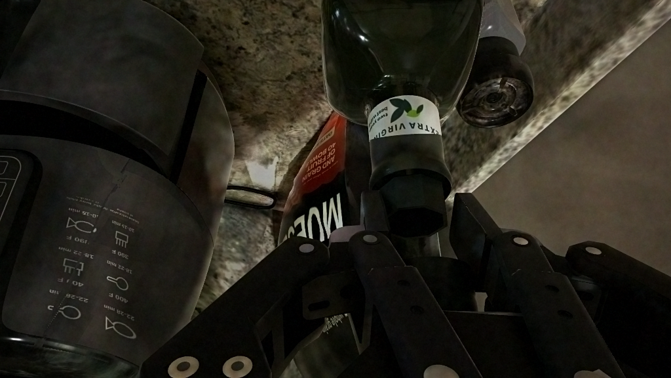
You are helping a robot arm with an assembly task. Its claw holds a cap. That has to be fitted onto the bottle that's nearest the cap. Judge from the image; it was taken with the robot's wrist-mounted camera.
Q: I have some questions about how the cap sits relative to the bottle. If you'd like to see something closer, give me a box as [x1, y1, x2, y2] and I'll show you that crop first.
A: [340, 160, 510, 330]
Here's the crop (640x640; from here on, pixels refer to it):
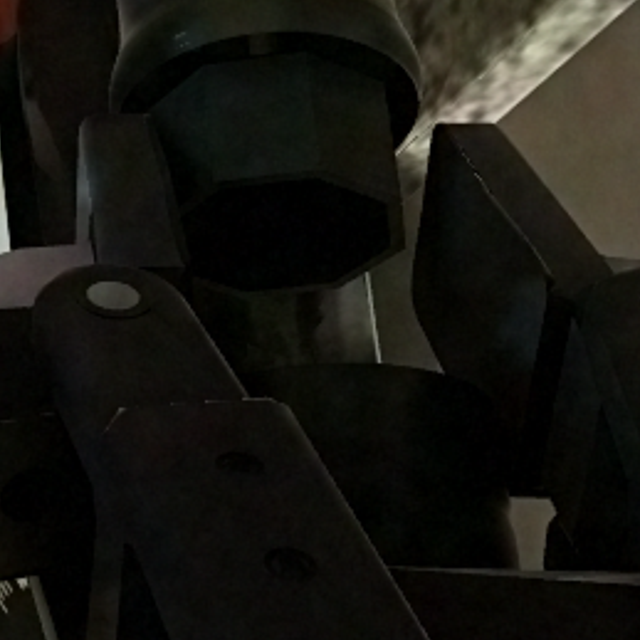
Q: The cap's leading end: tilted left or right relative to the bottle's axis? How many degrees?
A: right, 1°
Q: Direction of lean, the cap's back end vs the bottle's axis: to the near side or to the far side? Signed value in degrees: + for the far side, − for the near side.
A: 4
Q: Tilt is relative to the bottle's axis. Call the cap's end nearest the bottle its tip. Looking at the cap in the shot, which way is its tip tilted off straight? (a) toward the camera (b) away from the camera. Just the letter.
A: a
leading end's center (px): (320, 423)
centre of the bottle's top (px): (279, 237)
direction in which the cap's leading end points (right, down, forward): [0.01, -0.87, 0.50]
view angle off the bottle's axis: 61°
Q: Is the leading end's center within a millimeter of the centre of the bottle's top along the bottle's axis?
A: no
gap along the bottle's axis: 19.6 mm
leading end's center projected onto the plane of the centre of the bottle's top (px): (298, 237)
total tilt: 4°
